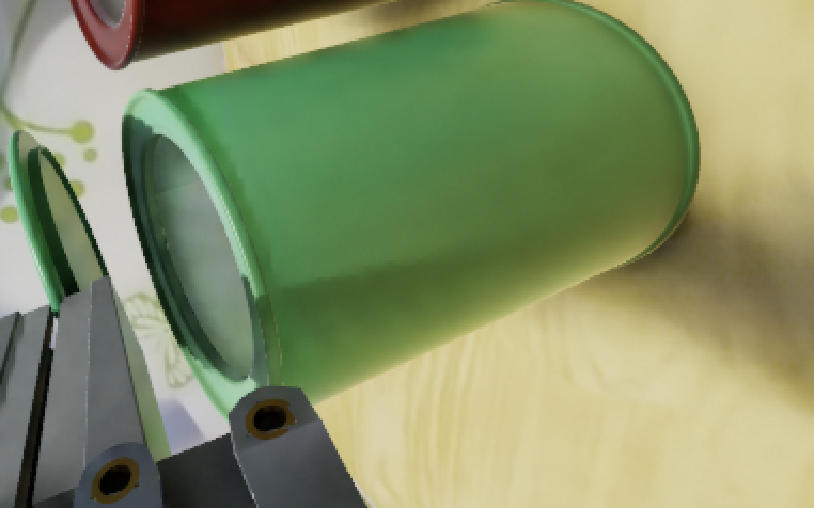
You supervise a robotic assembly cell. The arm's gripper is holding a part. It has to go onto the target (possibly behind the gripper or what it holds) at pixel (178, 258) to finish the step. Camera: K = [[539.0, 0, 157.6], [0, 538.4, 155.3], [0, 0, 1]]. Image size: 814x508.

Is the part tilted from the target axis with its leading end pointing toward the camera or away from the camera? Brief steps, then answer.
If it were straight, the part would be seen about 84° from end-on
It's seen about 98° from end-on
Its tail end leans 98 - 84 = 14° away from the camera, so its leading end points toward the camera
Final answer: toward

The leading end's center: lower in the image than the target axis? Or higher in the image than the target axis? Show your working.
Leading end at (88, 257), target at (178, 258)
Gap along the axis ≈ 24.4 mm
Pushed straight on, it lands at (161, 233)
Its miss has a component of 29.3 px up in the image
Scale that way ≈ 3.26 px/mm
Offset = 29.3 / 3.26 = 9.0 mm
Final answer: higher

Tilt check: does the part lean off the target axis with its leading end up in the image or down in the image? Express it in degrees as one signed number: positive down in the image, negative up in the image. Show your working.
Leading end at (88, 257)
10 mm back along its center line: (58, 270)
If it were straight, that would be at (57, 268)
The difference has a component of 2.2 px down in the image
At about 3.3 px/mm, that's 2.2 / 3.3 = 0.7 mm
Its tail end leans asin(0.7 / 10) = 4° that way, so its leading end points up in the image
Final answer: -4

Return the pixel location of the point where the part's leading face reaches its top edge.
(46, 147)

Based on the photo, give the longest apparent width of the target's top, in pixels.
368

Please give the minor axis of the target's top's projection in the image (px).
96

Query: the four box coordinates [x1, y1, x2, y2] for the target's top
[120, 91, 271, 439]

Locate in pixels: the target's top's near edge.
(240, 244)

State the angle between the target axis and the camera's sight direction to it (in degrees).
76

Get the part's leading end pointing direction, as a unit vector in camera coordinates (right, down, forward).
[0.92, -0.38, 0.06]

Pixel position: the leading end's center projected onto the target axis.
(101, 285)

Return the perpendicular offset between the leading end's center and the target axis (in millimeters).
13.9
